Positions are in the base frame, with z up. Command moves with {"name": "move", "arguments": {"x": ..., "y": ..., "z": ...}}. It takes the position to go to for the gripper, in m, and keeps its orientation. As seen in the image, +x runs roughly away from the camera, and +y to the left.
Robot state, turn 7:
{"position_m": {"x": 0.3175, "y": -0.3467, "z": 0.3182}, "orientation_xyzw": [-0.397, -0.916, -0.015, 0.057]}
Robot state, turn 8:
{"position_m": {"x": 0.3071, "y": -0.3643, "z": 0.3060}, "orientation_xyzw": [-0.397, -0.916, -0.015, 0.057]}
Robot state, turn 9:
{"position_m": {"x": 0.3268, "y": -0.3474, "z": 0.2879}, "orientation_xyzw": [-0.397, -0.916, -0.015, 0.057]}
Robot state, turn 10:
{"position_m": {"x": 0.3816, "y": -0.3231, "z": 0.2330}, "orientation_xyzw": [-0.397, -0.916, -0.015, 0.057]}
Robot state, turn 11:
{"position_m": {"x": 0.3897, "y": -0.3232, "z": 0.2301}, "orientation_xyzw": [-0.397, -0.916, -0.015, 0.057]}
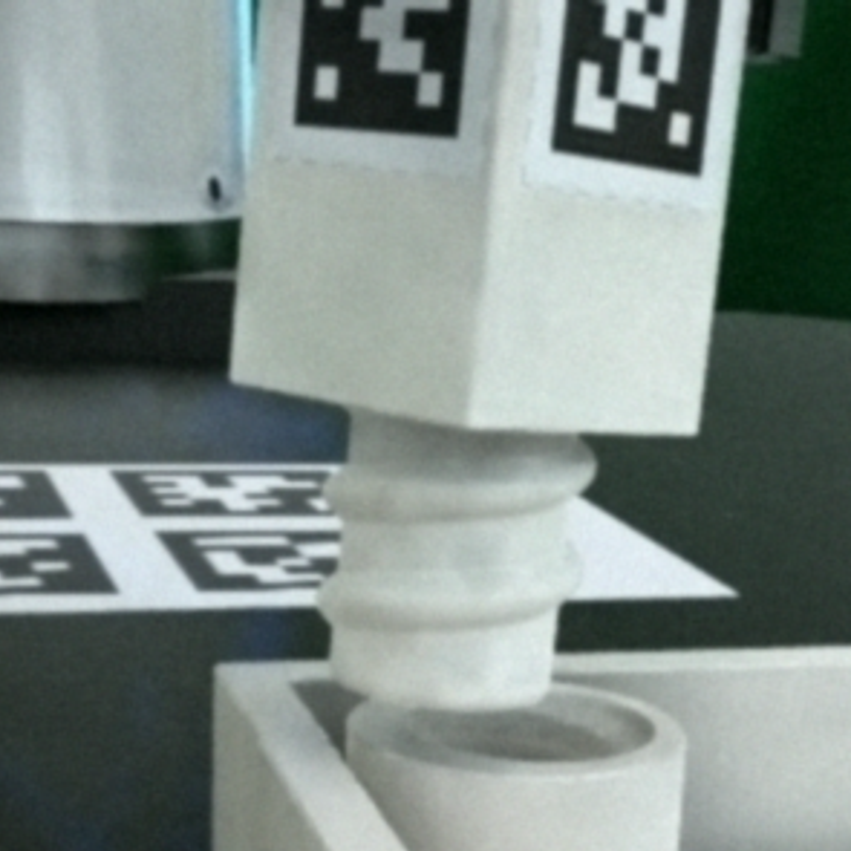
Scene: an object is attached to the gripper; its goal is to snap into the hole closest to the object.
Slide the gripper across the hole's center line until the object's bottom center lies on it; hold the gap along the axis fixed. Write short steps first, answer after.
Now at {"x": 0.3897, "y": -0.3232, "z": 0.2301}
Move by {"x": 0.0068, "y": -0.0092, "z": 0.0000}
x: 0.3897 + 0.0068 = 0.3965
y: -0.3232 - 0.0092 = -0.3324
z: 0.2301 + 0.0000 = 0.2301
Answer: {"name": "move", "arguments": {"x": 0.3965, "y": -0.3324, "z": 0.2301}}
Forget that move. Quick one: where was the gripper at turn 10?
{"x": 0.3816, "y": -0.3231, "z": 0.2330}
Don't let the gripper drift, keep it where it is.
{"name": "move", "arguments": {"x": 0.3897, "y": -0.3232, "z": 0.2301}}
